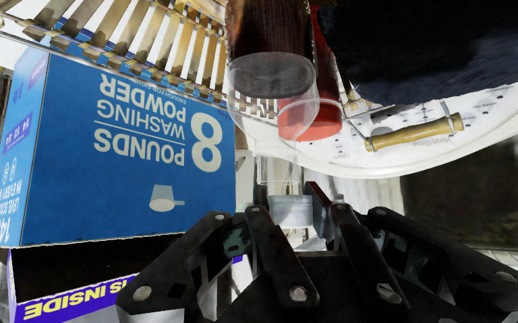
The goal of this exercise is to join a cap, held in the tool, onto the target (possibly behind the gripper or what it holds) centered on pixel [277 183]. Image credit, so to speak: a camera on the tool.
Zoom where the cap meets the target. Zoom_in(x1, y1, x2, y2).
zoom_in(240, 130, 350, 240)
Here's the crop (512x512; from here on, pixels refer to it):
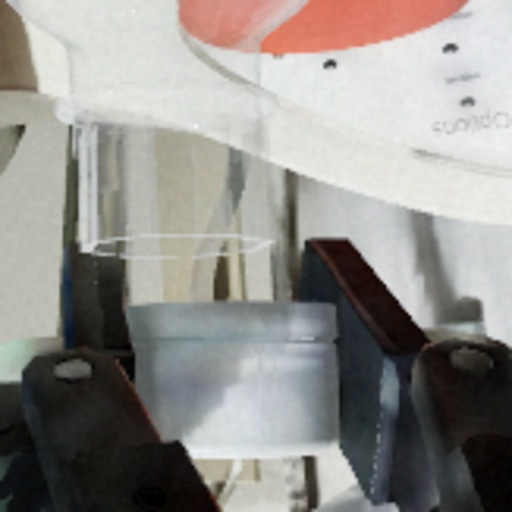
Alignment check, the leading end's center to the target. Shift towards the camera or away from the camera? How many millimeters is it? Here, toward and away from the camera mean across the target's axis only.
Can't tell exactly from this view: somewhere between 10.0 mm towards and 5.0 mm away. I'd look again from closer, or from another side.
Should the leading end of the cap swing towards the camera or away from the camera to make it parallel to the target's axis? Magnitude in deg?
away, 1 degree
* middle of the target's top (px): x=174, y=247
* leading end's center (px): x=222, y=307
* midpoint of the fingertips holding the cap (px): x=203, y=291
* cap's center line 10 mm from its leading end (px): x=224, y=380
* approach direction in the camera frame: [-0.02, -0.98, 0.21]
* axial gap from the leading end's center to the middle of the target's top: 7.7 mm
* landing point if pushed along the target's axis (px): x=220, y=252
